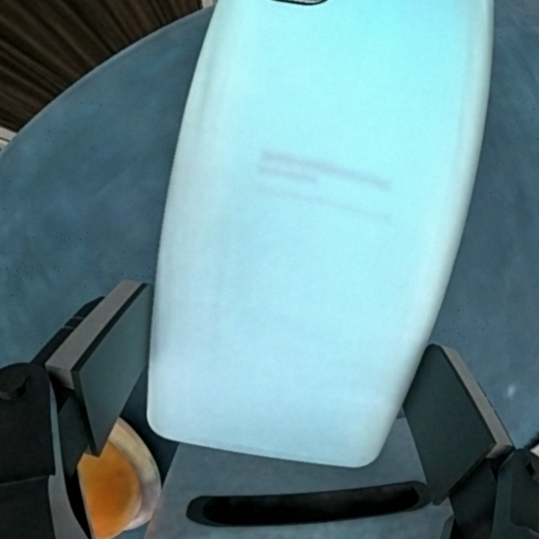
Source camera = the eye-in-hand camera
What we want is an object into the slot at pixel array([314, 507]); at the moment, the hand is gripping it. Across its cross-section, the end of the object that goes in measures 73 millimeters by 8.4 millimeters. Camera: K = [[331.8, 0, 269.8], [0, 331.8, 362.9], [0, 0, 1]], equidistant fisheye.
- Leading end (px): (264, 453)
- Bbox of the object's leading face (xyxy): [157, 431, 364, 469]
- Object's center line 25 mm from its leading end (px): (281, 383)
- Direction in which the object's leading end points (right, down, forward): [-0.19, 0.89, 0.41]
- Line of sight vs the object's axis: 50 deg
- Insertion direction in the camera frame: [0.04, 0.94, 0.33]
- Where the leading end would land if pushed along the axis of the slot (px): (267, 510)
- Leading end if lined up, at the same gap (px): (317, 449)

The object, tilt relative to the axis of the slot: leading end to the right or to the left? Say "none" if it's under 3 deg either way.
Left

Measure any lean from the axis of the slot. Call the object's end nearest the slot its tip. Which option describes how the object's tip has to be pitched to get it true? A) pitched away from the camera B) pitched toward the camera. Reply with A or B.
B

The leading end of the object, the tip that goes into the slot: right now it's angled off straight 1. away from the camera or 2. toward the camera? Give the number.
1
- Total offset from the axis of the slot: 16 mm
